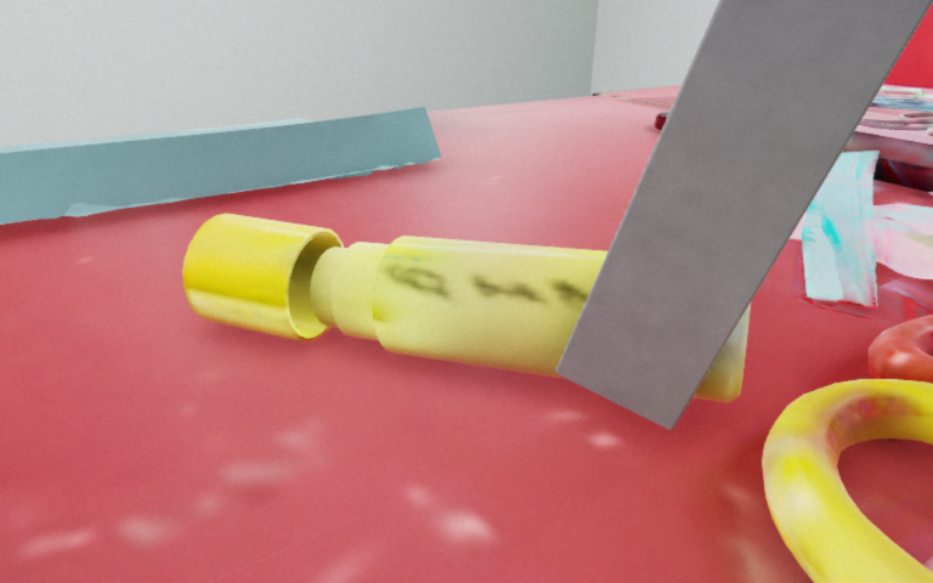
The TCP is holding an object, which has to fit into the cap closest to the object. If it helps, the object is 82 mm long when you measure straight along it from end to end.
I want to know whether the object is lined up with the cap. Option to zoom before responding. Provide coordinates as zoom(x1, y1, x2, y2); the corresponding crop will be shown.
zoom(270, 100, 680, 510)
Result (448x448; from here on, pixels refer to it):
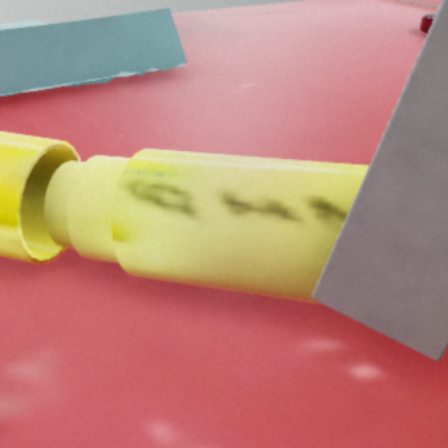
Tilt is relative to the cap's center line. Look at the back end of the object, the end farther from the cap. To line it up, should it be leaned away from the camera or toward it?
Away
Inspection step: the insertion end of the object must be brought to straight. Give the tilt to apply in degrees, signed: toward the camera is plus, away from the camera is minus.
3°
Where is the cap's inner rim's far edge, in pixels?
[79, 207]
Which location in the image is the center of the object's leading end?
[69, 204]
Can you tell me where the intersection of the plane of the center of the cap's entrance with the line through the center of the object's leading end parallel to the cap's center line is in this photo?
[64, 203]
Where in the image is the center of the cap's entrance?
[52, 202]
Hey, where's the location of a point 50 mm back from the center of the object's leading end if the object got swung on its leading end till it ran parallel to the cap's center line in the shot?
[317, 249]
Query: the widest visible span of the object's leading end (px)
87 px
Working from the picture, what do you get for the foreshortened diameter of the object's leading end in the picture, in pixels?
48 px
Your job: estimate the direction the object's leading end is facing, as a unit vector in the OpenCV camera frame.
[-0.92, -0.10, 0.37]
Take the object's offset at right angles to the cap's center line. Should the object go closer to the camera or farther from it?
Closer
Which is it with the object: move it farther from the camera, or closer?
Move it closer to the camera, 4.4 mm.
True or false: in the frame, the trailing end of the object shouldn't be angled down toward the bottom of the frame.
False
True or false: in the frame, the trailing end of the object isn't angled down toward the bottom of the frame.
True
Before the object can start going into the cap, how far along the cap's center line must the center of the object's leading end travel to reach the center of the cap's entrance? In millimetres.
1.2 mm
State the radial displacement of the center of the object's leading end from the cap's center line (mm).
4.4 mm
